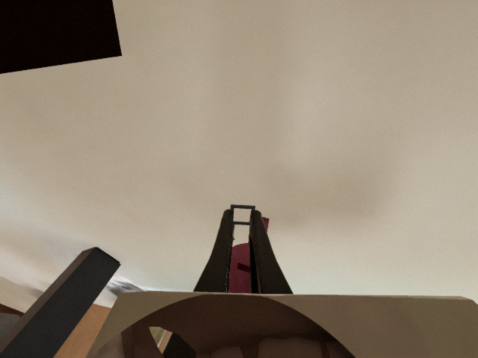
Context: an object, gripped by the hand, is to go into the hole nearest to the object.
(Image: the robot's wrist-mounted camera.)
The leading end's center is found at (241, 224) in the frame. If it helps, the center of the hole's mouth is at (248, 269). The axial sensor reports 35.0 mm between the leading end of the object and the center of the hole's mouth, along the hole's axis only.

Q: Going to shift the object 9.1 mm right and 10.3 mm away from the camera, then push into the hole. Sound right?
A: No. That move goes the wrong way. Swing the object's back end 6° away from the camera, pivoting on its leading end. Twist it 17° clockwise, as seen from its back end. Move the object 9.1 mm right and 10.3 mm towards the camera. Then guide it straight in.
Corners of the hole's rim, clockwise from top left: (238, 262), (261, 270), (260, 276), (235, 268)
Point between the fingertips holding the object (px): (241, 214)
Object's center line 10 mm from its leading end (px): (242, 215)
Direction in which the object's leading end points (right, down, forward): [-0.05, 0.70, 0.71]
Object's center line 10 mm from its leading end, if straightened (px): (242, 213)
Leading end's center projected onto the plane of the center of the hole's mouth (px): (238, 253)
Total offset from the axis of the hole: 13.7 mm
